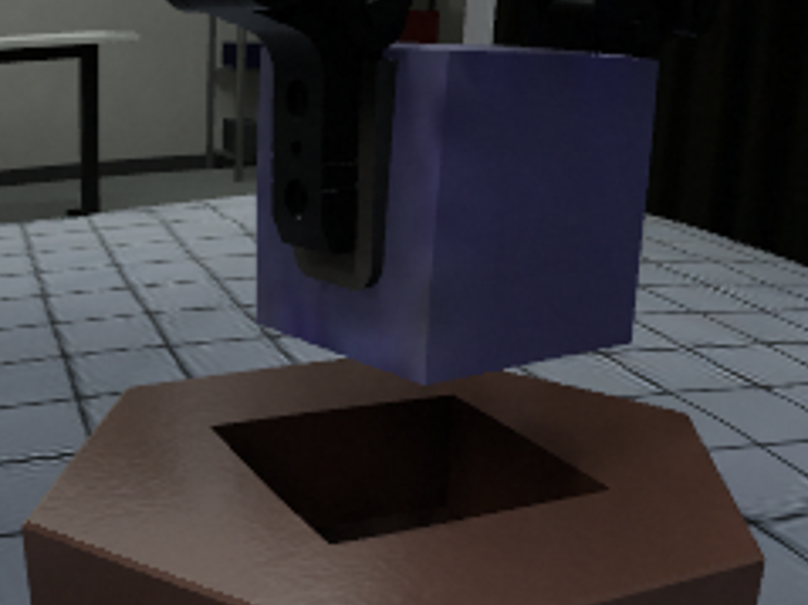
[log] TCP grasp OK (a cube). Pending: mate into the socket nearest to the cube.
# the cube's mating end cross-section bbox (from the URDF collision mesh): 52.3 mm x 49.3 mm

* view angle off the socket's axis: 68°
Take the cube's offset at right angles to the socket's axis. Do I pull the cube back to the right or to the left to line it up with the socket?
left
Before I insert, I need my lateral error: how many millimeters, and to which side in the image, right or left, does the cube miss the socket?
6.4 mm, right
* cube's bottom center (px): [440, 331]
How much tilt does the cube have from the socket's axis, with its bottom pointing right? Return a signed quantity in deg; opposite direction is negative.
+1
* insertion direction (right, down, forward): [-0.06, 0.88, 0.46]
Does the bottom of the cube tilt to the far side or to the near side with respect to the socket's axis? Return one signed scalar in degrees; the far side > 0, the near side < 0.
-2
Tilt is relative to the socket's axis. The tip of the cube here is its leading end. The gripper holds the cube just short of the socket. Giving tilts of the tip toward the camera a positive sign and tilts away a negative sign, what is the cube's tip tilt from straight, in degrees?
+2°
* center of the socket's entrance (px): [399, 456]
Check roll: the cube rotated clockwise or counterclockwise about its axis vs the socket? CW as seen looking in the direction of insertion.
counterclockwise
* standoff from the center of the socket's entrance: 2.14 cm
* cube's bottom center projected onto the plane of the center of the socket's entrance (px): [434, 439]
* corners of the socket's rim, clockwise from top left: [206, 427], [450, 391], [613, 490], [329, 546]
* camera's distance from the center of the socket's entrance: 21.6 cm
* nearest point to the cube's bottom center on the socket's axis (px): [403, 344]
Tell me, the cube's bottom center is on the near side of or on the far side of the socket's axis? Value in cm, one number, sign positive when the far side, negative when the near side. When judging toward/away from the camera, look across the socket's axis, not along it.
+0.95
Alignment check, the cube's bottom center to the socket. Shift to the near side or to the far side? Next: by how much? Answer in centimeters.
near side, 0.95 cm
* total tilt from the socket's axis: 2°
